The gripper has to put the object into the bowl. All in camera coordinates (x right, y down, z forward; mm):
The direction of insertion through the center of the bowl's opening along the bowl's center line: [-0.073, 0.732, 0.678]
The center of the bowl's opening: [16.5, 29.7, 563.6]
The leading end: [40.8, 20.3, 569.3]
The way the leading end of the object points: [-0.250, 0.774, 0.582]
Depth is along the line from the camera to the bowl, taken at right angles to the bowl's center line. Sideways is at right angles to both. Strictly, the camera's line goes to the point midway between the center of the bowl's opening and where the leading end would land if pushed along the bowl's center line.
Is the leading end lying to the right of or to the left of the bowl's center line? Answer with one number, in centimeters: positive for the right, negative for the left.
2.2
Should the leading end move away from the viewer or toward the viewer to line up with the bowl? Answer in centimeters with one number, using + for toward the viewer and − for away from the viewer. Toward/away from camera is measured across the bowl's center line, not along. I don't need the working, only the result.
1.4
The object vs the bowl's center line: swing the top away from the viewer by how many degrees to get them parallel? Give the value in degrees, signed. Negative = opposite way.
-7
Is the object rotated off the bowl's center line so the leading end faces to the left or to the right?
left
